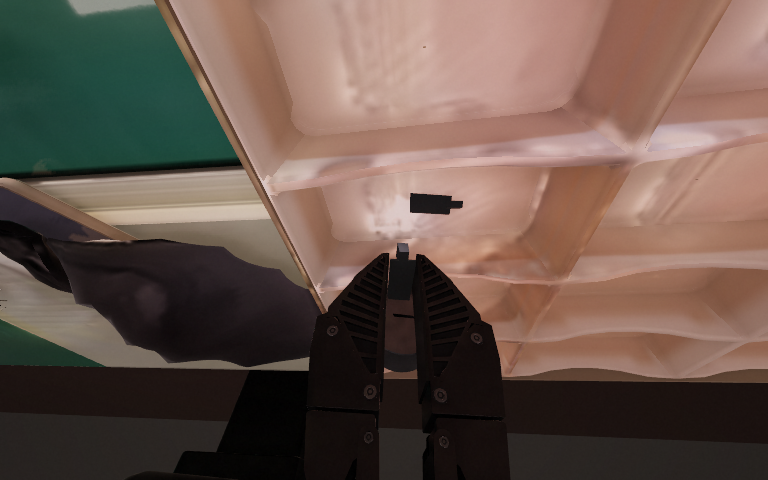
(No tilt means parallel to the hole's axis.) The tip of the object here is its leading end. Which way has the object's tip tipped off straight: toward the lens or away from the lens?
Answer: Toward the lens, by 11°.

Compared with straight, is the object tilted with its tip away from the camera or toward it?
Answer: It's tilted with its tip toward the camera.

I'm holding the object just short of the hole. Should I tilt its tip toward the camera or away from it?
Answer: Away from the camera.

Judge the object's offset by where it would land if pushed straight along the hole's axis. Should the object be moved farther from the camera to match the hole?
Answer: Yes

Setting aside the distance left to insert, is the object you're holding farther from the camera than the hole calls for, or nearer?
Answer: Nearer

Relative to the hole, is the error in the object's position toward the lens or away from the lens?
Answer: Toward the lens

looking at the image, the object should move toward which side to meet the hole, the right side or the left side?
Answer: the right side

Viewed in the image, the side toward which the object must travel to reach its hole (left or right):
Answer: Right

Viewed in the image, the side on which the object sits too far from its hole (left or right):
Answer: Left
